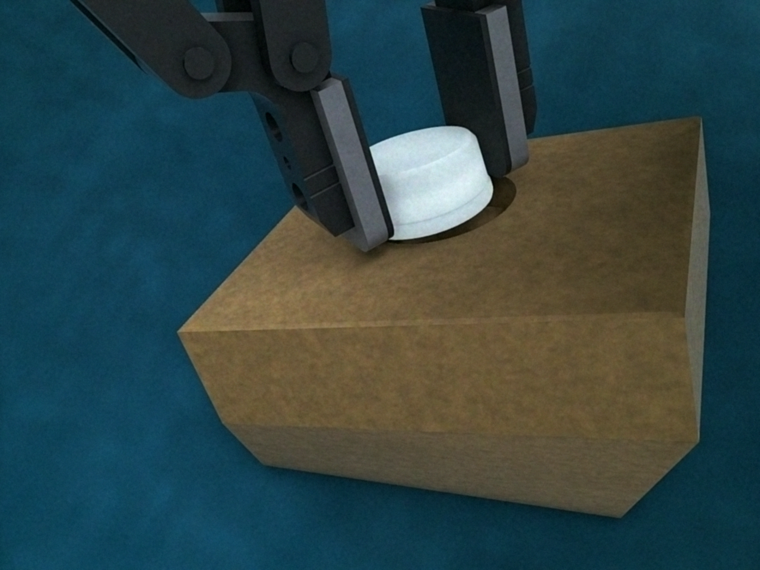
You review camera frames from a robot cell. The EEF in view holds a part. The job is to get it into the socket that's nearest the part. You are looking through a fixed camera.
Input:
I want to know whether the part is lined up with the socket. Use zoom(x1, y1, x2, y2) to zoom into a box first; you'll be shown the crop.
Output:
zoom(270, 30, 570, 330)
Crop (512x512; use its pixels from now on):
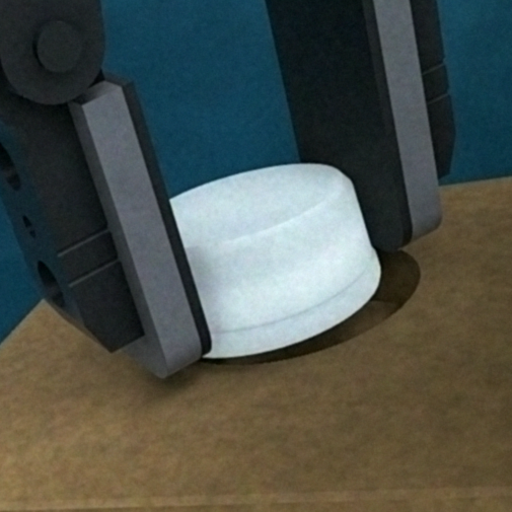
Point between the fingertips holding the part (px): x=258, y=241
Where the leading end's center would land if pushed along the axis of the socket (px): x=273, y=314
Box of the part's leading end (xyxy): [163, 251, 382, 363]
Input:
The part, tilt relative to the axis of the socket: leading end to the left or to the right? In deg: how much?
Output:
1 degree right
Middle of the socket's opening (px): x=292, y=299
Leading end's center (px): x=271, y=304
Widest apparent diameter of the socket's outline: 259 px
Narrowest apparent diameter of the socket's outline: 104 px
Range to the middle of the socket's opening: 18.4 cm
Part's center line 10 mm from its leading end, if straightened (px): x=252, y=238
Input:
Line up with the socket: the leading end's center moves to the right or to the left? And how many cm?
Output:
0.30 cm right
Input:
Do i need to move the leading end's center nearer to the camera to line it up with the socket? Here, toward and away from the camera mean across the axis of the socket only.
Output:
No
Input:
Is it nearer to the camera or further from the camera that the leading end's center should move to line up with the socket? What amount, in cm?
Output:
0.31 cm further
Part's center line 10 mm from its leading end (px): x=250, y=238
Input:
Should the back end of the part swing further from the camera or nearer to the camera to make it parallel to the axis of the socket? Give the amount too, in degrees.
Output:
0 degrees
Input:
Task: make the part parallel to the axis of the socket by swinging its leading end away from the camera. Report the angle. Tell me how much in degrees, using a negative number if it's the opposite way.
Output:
0
